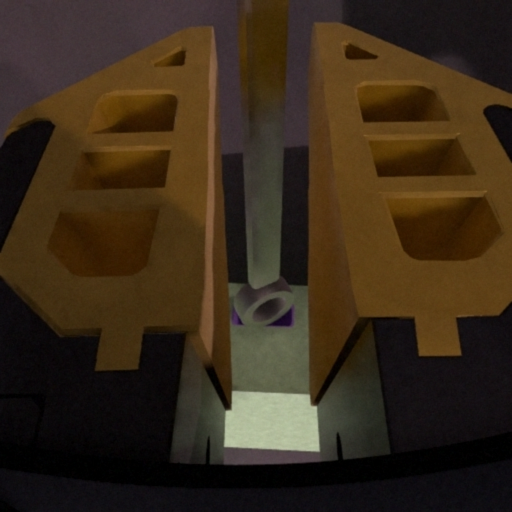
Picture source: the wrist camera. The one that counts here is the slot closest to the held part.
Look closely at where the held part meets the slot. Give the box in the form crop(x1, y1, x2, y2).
crop(140, 170, 340, 370)
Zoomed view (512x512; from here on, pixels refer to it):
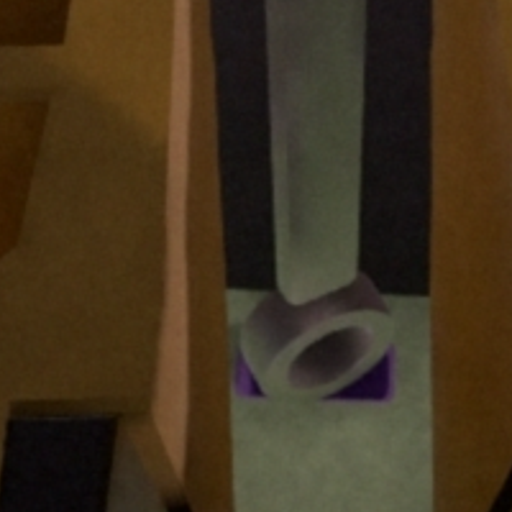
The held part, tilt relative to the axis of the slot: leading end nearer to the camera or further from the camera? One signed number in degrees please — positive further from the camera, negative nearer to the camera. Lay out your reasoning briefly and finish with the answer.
Leading end at (317, 373)
50 mm back along its center line: (316, 76)
If it were straight, that would be at (309, 68)
The difference has a component of 8.5 px nearer to the camera
At about 8.44 px/mm, that's 8.5 / 8.44 = 1.0 mm
Its tail end leans asin(1.0 / 50) = 1° that way, so its leading end points further from the camera
Final answer: 1
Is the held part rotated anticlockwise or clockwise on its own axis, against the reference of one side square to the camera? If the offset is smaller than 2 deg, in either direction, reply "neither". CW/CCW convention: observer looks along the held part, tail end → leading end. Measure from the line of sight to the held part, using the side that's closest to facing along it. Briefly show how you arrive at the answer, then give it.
Across its leading end, its midline runs from (280, 389) to (353, 357)
Square to the camera, that would run from (276, 373) to (358, 373)
So it's rolled about 26° anticlockwise
Final answer: anticlockwise
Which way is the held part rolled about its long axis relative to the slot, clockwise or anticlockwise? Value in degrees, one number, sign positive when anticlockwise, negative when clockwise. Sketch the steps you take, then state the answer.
Across its leading end, its midline runs from (280, 389) to (353, 357)
Matched to the slot, that would run from (276, 371) to (358, 375)
So it's rolled about 29° anticlockwise
Final answer: 29
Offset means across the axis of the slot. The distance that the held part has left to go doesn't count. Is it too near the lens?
Yes
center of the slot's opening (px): (315, 369)
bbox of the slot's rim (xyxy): [239, 338, 389, 400]
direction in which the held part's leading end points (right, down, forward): [0.01, 0.60, 0.80]
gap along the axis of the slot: 1.8 mm
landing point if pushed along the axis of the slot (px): (317, 381)
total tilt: 1 deg
